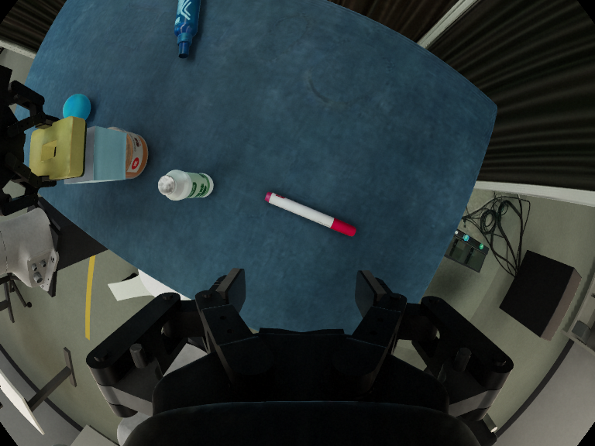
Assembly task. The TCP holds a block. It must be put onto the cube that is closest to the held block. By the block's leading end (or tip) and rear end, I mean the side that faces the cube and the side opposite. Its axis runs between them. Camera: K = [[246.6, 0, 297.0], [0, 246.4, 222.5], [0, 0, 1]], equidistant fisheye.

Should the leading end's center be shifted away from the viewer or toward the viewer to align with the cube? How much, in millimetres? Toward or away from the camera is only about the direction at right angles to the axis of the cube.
Hard to tell from this view: somewhere between 25 mm toward and 15 mm toward. I'd look again from closer, or from another side.
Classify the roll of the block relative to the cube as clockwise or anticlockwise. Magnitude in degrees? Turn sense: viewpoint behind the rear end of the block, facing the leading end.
Clockwise, 1°
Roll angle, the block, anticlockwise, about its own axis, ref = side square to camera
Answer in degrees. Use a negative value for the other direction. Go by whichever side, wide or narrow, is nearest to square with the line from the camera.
9
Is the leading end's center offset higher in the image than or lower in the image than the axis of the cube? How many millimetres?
Higher, 2 mm
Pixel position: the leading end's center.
(62, 153)
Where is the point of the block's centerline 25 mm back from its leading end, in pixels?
(48, 152)
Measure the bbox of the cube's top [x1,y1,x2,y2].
[63, 125, 95, 184]
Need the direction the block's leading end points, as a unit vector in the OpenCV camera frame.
[0.01, -0.16, 0.99]
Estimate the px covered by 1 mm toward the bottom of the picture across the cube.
0.8
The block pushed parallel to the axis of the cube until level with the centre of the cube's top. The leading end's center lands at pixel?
(71, 154)
